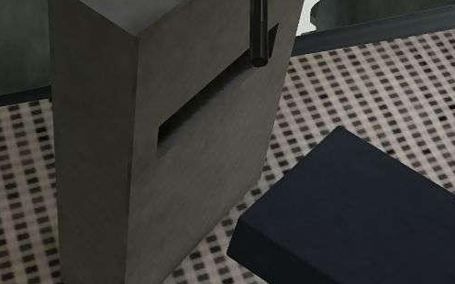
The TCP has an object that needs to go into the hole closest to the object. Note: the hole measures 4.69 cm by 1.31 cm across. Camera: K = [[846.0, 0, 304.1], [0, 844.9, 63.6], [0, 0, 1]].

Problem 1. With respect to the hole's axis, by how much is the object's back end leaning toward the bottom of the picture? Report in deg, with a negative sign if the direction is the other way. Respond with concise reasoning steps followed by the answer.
Leading end at x=285, y=184
30 mm back along its center line: x=394, y=255
If it were straight, that would be at x=393, y=257
The difference has a component of 1.2 px toward the top of the picture
At about 4.48 px/mm, that's 1.2 / 4.48 = 0.3 mm
Its back end leans asin(0.3 / 30) = 1° that way, so its leading end points toward the bottom of the picture
Answer: -1
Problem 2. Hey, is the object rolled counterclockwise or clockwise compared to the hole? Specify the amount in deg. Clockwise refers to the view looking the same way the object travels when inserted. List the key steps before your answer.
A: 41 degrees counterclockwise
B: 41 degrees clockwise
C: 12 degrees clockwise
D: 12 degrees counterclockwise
Across its leading end, its midline runs from x=278, y=202 to x=292, y=166
Matched to the hole, that would run from x=281, y=199 to x=289, y=169
So it's rolled about 12° clockwise
Answer: C
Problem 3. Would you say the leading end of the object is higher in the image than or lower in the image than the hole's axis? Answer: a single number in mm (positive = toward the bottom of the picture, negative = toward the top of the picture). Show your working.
Leading end at x=285, y=184, hole at x=220, y=88
Gap along the axis ≈ 26.9 mm
Pushed straight in, it lands at x=196, y=124
Its miss has a component of 43.2 px toward the bottom of the picture
Scale that way ≈ 4.11 px/mm
Offset = 43.2 / 4.11 = 10.5 mm
Answer: 10.5
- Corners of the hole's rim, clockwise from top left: x=158, y=126, x=278, y=21, x=271, y=56, x=155, y=162
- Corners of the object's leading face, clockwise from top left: x=237, y=217, x=338, y=123, x=324, y=158, x=224, y=255
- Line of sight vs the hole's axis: 70 degrees
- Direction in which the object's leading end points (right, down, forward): [-0.82, -0.50, 0.28]
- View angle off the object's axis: 77 degrees
